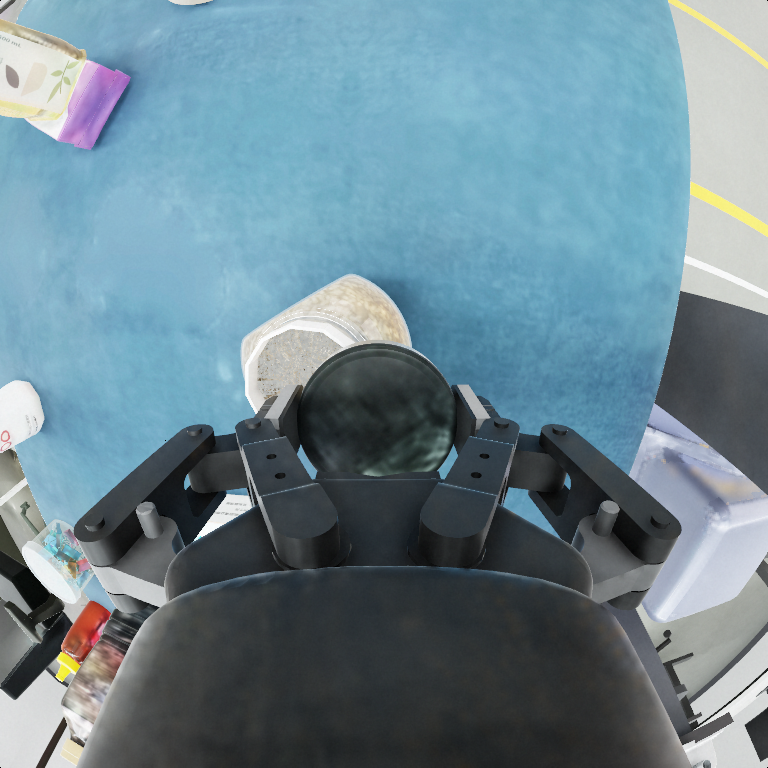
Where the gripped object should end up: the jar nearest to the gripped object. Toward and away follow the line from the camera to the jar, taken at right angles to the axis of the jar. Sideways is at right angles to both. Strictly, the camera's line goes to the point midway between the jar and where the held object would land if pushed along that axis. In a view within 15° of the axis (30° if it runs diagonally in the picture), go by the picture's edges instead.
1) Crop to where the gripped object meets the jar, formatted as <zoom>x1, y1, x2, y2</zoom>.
<zoom>140, 220, 610, 690</zoom>
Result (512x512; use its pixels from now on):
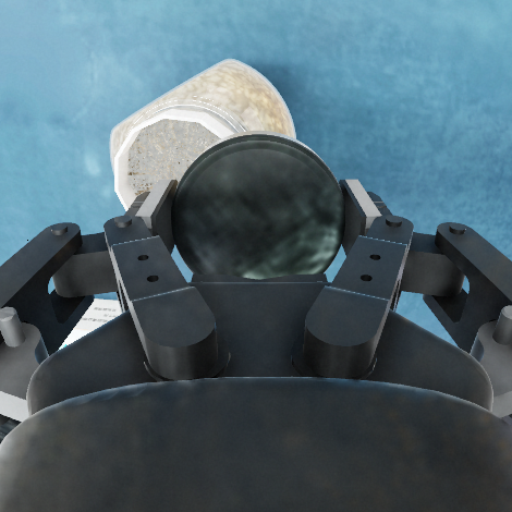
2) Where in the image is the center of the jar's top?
(177, 183)
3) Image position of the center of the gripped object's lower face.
(258, 211)
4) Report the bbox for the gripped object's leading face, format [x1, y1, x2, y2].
[177, 130, 338, 284]
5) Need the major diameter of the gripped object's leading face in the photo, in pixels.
161
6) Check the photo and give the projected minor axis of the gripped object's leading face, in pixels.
153
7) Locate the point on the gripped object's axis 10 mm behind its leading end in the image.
(258, 219)
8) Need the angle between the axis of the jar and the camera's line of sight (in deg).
26
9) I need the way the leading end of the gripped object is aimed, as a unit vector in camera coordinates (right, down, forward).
[-0.02, -0.22, 0.98]
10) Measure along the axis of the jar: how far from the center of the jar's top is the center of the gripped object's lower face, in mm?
6.2 mm
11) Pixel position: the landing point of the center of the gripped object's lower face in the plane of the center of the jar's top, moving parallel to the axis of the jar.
(259, 205)
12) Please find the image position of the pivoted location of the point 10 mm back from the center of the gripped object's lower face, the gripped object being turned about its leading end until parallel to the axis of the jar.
(256, 223)
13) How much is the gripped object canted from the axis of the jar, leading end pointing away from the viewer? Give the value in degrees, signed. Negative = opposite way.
+9
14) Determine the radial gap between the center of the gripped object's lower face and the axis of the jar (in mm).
34.0
